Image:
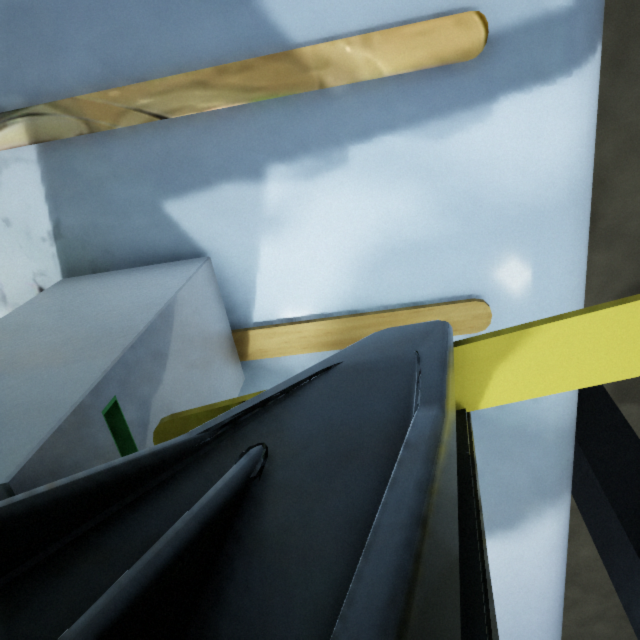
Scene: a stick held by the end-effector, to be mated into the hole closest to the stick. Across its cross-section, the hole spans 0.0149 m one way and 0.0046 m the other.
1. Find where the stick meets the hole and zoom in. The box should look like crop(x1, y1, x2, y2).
crop(50, 370, 220, 540)
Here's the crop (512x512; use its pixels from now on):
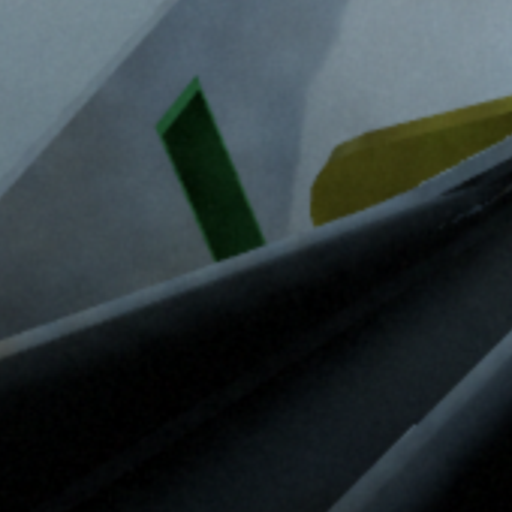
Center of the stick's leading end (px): (326, 236)
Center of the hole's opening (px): (225, 215)
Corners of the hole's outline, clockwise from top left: (199, 88), (281, 286), (250, 339), (162, 135)
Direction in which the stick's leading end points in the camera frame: [-0.95, 0.26, 0.20]
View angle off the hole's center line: 59°
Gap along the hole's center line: 4 mm
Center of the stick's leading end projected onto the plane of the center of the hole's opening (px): (271, 241)
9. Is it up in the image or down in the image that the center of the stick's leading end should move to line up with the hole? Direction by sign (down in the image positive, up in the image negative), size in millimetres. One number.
-2
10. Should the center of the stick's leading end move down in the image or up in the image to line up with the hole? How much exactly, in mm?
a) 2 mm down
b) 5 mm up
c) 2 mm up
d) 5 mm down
c
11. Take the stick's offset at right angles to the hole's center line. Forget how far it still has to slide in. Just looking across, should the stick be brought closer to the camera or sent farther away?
closer
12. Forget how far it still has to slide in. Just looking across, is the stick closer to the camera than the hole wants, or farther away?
farther away
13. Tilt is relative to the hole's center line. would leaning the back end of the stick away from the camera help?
yes
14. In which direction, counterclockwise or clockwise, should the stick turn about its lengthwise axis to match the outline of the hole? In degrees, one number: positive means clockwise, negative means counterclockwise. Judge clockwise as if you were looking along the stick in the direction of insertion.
+1
